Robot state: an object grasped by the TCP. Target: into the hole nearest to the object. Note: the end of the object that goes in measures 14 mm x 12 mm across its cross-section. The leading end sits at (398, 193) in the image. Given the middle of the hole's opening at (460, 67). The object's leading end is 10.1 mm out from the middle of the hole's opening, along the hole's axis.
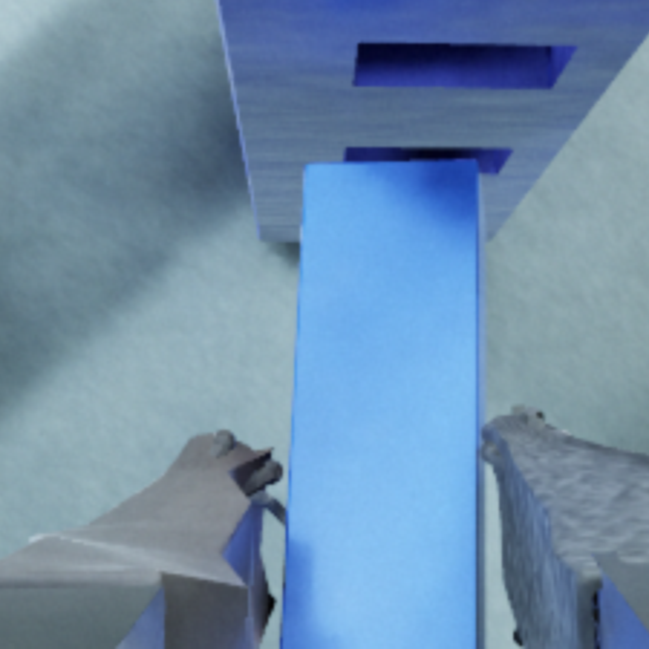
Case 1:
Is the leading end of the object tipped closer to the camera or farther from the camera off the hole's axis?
farther

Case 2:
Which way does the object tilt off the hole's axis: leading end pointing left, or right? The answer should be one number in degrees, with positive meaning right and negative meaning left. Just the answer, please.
1

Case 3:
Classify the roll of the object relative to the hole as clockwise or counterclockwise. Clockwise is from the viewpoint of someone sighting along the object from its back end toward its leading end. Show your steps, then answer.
Across its leading end, its midline runs from (314, 194) to (482, 191)
Matched to the hole, that would run from (313, 189) to (481, 196)
So it's rolled about 9° counterclockwise
So: counterclockwise

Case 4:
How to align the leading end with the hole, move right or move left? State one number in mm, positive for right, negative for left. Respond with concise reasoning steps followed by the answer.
Leading end at (398, 193), hole at (460, 67)
Gap along the axis ≈ 10.1 mm
Pushed straight in, it lands at (398, 74)
Its miss has a component of 62.5 px left
Scale that way ≈ 11.98 px/mm
Offset = 62.5 / 11.98 = 5.2 mm
So: 5.2

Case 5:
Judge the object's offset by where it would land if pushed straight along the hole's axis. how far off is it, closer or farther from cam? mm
farther, 2.8 mm
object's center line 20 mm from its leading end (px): (392, 422)
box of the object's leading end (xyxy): [304, 157, 485, 225]
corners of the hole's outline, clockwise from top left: (357, 42), (578, 45), (551, 89), (352, 86)
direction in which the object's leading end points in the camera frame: [-0.01, -0.89, 0.45]
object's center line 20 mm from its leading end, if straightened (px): (399, 435)
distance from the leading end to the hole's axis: 5.9 mm
